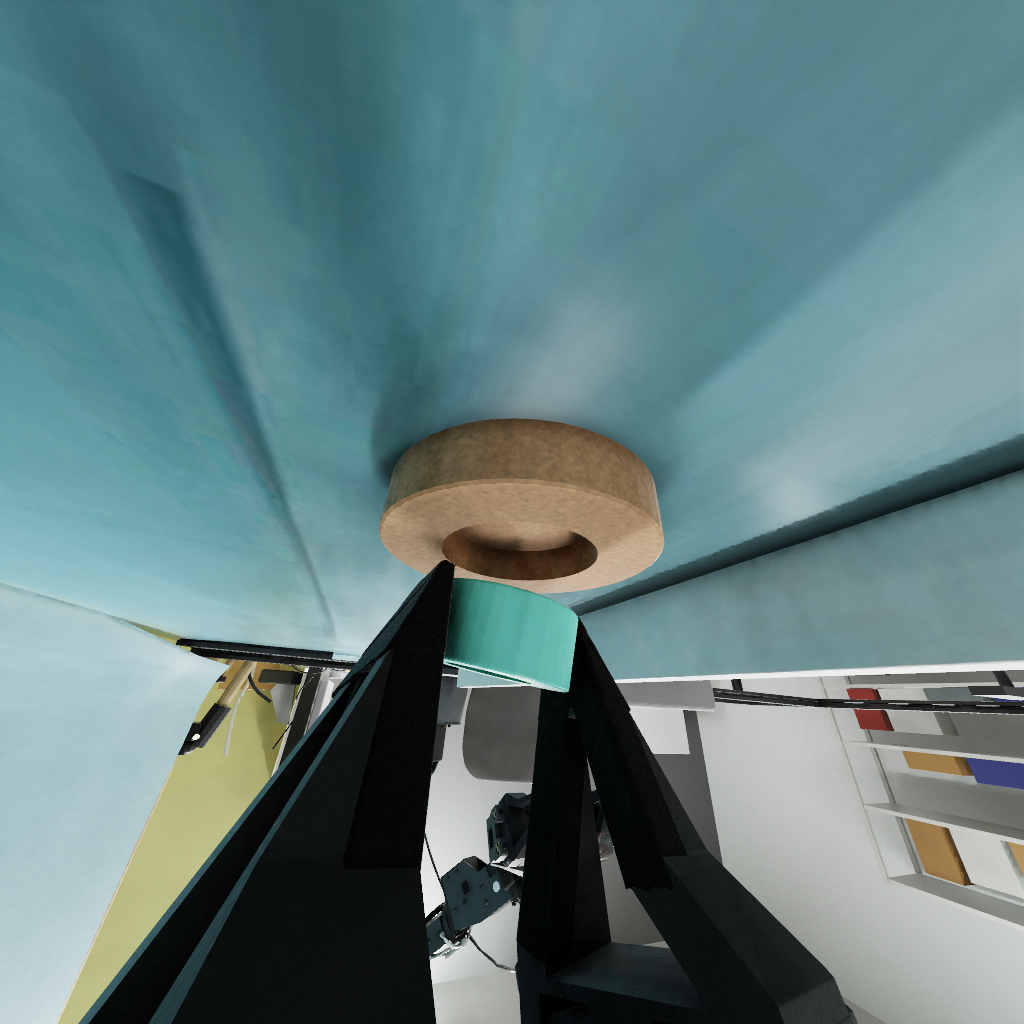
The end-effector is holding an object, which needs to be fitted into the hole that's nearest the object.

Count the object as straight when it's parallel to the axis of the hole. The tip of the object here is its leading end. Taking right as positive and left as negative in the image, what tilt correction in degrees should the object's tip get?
-10°

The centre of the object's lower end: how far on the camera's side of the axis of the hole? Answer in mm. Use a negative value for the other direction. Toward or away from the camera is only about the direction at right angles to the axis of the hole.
-4

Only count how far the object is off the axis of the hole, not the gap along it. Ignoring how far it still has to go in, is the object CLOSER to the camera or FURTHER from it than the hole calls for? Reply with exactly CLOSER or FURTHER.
FURTHER

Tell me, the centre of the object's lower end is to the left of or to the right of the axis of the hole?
left

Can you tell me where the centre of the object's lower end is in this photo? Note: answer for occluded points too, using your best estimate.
(504, 603)

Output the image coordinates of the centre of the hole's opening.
(518, 556)

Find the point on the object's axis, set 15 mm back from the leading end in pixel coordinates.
(492, 657)

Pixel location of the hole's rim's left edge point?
(442, 552)

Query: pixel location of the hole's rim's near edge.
(522, 521)

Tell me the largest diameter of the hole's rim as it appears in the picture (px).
157 px

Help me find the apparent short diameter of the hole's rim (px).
59 px

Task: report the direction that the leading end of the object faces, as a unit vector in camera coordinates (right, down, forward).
[0.22, -0.86, 0.45]

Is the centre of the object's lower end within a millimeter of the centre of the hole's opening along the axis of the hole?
no

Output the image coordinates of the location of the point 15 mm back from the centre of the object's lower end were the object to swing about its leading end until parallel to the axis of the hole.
(501, 658)

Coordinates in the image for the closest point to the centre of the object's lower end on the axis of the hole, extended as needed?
(516, 600)

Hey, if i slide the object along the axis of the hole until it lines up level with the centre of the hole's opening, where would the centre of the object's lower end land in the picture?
(507, 560)

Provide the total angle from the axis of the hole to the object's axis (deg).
10°
